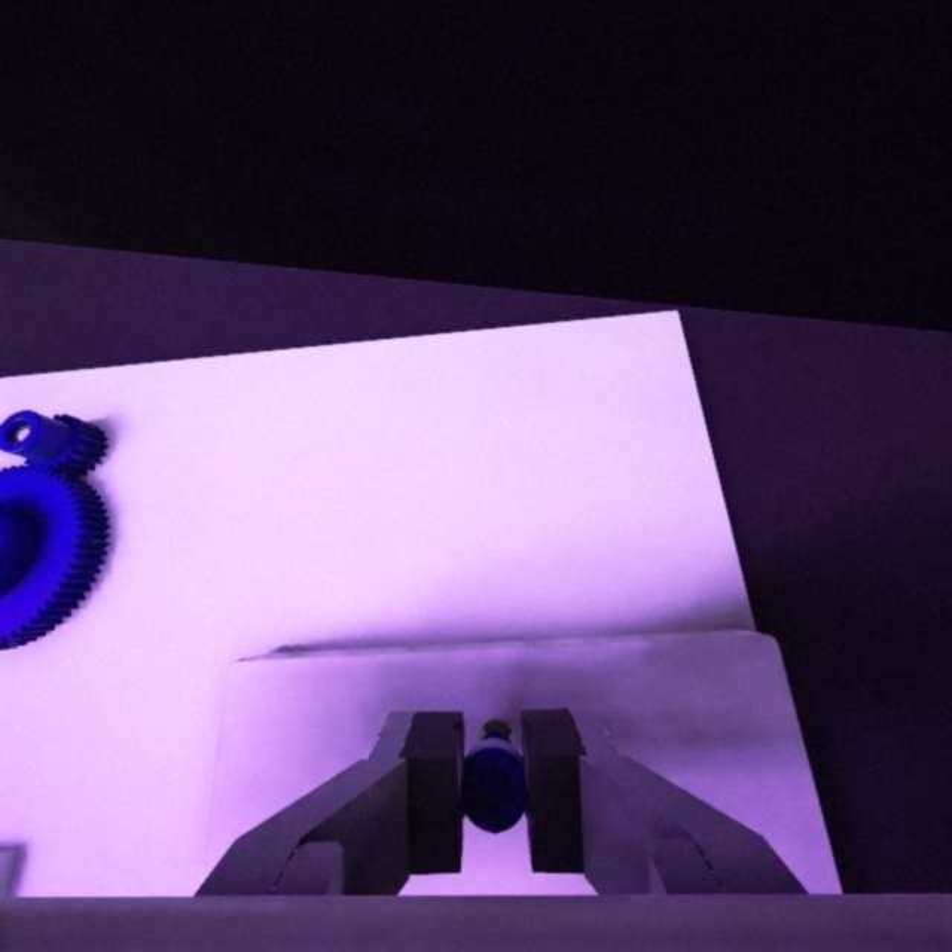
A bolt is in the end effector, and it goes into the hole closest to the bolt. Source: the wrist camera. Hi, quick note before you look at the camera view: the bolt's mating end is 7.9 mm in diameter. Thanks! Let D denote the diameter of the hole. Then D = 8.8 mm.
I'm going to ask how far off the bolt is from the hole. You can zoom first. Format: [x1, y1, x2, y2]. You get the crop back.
[440, 690, 600, 850]
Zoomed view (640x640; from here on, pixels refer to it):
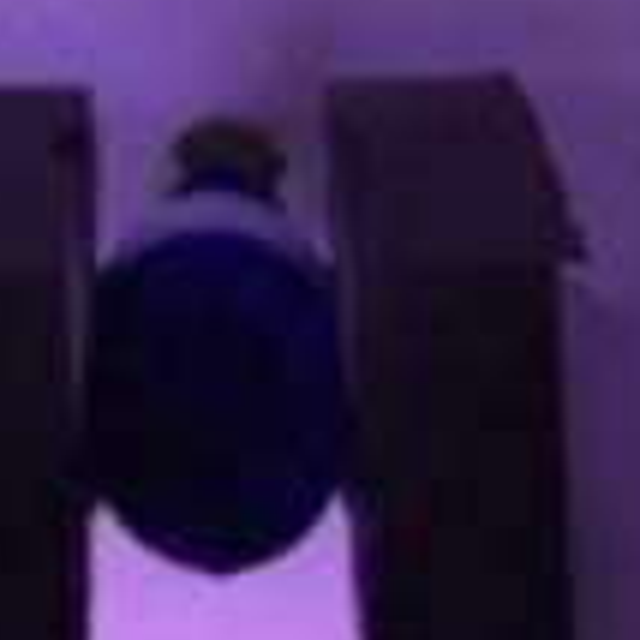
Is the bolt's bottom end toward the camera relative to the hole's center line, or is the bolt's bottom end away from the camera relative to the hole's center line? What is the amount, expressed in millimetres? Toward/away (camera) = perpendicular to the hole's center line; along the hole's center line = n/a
away, 0.2 mm
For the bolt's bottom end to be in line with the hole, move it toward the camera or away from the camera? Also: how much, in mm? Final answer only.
toward, 0.2 mm
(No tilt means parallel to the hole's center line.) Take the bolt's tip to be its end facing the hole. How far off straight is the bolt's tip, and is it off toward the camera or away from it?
6°, away from the camera
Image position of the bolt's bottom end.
(225, 238)
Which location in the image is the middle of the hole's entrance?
(225, 196)
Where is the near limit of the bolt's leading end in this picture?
(232, 161)
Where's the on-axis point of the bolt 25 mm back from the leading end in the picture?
(215, 375)
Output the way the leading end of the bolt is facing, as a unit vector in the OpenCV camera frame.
[0.07, 0.39, 0.92]
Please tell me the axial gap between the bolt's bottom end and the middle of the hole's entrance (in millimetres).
6.3 mm
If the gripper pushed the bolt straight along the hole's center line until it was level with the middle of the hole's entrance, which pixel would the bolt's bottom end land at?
(228, 201)
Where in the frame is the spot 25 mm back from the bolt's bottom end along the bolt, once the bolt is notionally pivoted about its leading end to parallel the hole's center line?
(207, 446)
